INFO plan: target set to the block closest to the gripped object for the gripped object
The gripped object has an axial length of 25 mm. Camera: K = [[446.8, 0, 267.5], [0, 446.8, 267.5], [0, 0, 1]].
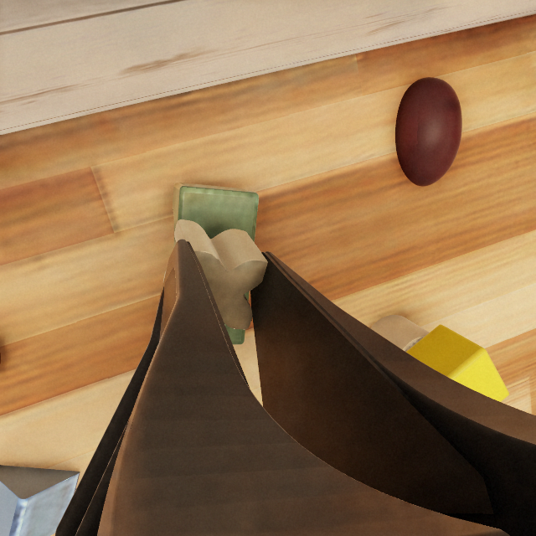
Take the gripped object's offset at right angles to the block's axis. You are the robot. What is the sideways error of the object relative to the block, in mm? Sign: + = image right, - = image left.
-5.6 mm
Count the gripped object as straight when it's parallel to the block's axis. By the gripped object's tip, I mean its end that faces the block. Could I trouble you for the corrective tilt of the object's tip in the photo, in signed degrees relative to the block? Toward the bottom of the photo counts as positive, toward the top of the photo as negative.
+12°
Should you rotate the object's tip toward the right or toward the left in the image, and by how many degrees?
Toward the right, 2°
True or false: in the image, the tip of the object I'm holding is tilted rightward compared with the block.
False
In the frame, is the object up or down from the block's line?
It's up from the line in the frame.
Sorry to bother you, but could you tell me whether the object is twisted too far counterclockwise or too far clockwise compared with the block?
Clockwise
